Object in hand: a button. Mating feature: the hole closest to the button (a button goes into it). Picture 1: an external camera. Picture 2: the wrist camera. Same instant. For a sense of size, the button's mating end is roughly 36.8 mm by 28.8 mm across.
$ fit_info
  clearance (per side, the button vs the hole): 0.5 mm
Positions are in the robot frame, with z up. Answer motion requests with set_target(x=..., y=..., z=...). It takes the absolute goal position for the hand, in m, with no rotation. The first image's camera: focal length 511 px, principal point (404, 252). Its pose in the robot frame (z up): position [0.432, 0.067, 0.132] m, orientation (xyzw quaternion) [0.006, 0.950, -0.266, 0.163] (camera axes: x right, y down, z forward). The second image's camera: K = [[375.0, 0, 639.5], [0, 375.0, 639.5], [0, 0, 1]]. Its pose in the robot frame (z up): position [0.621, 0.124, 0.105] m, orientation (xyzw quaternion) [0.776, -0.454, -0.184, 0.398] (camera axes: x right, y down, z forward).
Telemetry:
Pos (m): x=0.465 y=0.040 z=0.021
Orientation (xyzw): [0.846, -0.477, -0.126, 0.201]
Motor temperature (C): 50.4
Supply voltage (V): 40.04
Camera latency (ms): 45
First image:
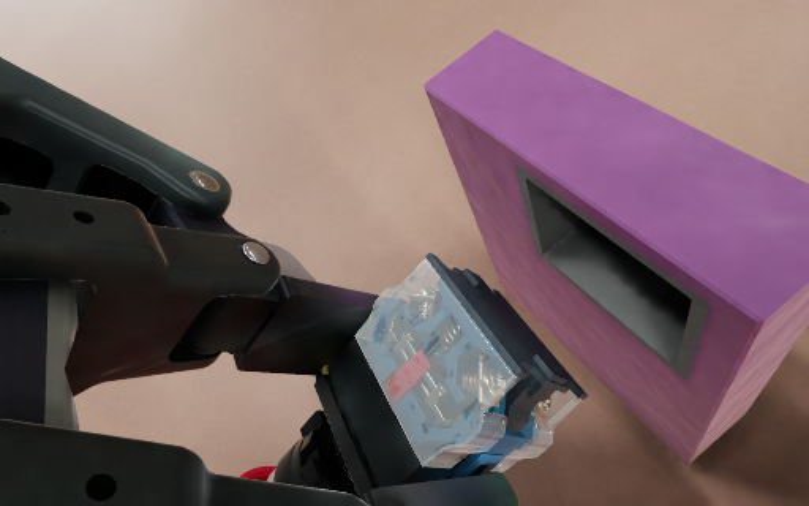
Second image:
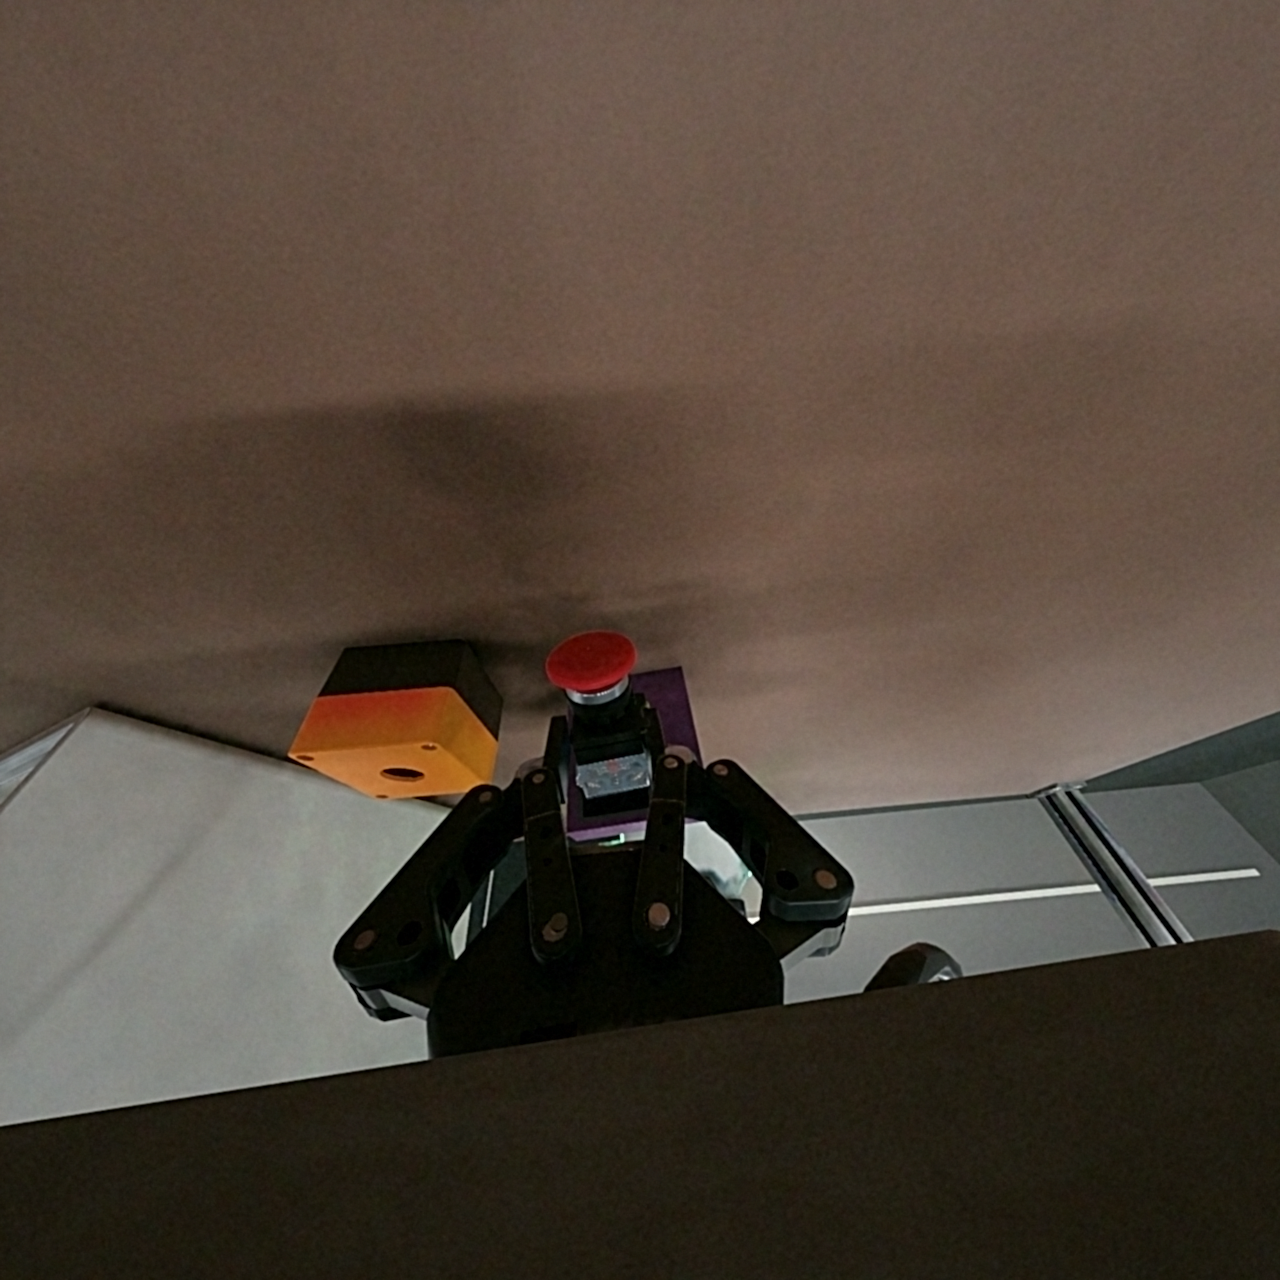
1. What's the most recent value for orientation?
[0.846, -0.477, -0.126, 0.201]
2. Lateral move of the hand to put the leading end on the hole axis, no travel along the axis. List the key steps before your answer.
Now at x=0.465 y=0.040 z=0.021
Move by x=-0.003 y=0.004 z=0.001
x: 0.465 - 0.003 = 0.462
y: 0.040 + 0.004 = 0.044
z: 0.021 + 0.001 = 0.022
=> set_target(x=0.462, y=0.044, z=0.022)
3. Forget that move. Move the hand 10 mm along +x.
set_target(x=0.475, y=0.040, z=0.021)
